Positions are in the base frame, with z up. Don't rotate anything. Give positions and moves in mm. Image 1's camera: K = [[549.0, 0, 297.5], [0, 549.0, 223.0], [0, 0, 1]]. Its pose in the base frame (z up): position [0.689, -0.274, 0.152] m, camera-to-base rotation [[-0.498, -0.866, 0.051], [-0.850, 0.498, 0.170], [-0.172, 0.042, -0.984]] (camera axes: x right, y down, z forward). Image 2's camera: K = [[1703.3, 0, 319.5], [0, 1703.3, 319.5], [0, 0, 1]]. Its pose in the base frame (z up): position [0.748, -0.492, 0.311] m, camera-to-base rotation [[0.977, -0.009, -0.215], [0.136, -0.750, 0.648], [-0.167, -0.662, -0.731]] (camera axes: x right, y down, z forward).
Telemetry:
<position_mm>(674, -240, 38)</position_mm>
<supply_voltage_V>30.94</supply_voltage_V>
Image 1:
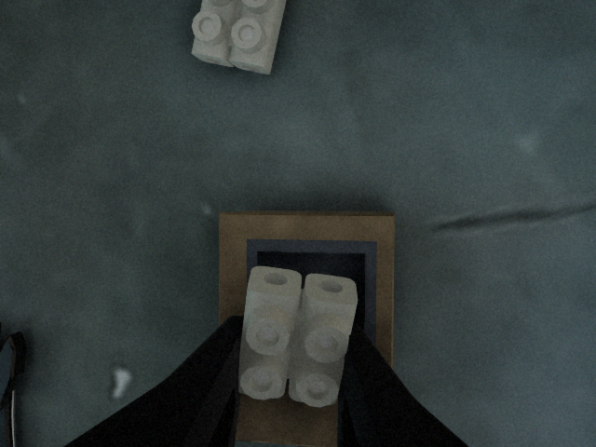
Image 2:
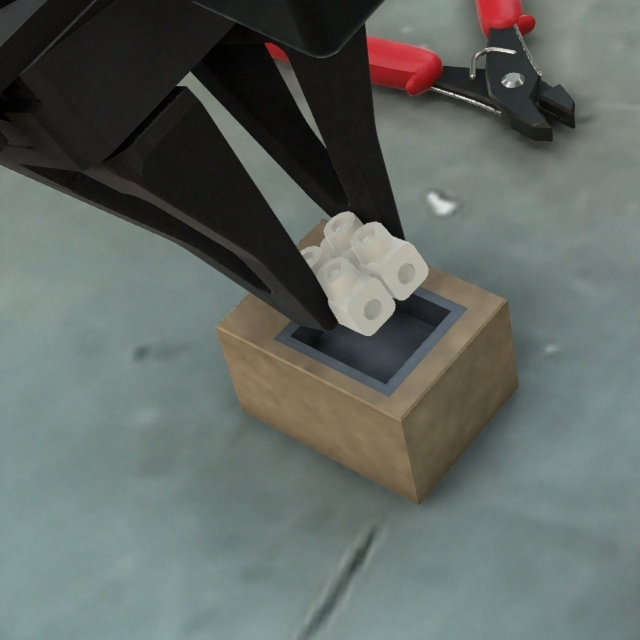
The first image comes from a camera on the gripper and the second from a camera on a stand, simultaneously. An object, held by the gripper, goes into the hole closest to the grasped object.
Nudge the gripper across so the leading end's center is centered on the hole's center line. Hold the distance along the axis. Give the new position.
(673, -241, 38)
